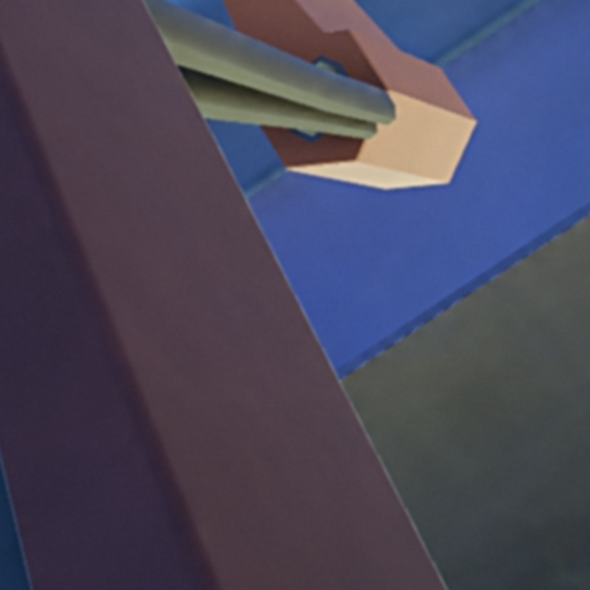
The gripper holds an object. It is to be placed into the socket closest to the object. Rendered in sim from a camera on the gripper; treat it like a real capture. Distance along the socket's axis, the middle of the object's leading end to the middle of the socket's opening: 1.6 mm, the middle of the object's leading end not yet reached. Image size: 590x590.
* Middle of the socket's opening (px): (316, 98)
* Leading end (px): (372, 112)
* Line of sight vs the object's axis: 21.8°
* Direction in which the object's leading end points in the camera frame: [0.42, 0.12, 0.90]
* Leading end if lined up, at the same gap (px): (311, 97)
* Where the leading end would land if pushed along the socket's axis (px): (376, 114)
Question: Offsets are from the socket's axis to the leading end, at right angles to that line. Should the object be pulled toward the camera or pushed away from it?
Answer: pushed
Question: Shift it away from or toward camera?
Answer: Away
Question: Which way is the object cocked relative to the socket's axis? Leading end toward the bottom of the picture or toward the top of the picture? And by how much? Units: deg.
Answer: 1.4° up
